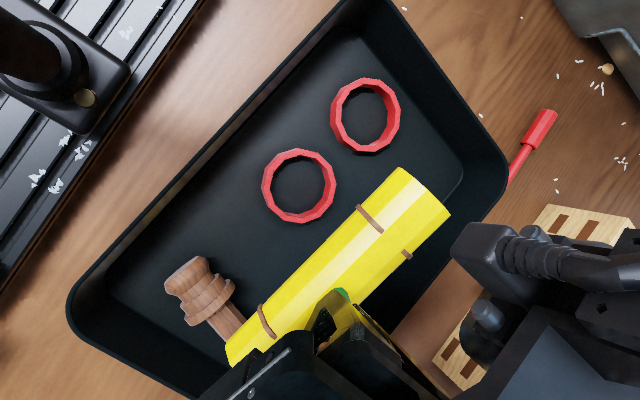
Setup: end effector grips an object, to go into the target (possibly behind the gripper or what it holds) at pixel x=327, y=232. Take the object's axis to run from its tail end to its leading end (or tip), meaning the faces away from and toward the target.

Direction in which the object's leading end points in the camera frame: [-0.09, -0.24, 0.97]
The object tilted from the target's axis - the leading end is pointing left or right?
Right
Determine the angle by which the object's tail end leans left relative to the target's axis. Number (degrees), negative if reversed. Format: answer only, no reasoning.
+13.4
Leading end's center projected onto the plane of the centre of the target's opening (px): [323, 268]
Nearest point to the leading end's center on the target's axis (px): [338, 240]
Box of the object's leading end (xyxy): [224, 164, 446, 379]
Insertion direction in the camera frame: [-0.32, -0.16, 0.94]
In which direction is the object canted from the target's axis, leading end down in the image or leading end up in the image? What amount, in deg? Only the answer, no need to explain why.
Up, 4.2 degrees
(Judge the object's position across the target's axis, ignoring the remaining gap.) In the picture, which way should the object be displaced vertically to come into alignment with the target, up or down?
Up
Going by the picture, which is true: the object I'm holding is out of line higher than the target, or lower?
lower
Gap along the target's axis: 19.0 mm
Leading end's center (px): [333, 279]
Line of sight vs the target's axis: 24.7 degrees
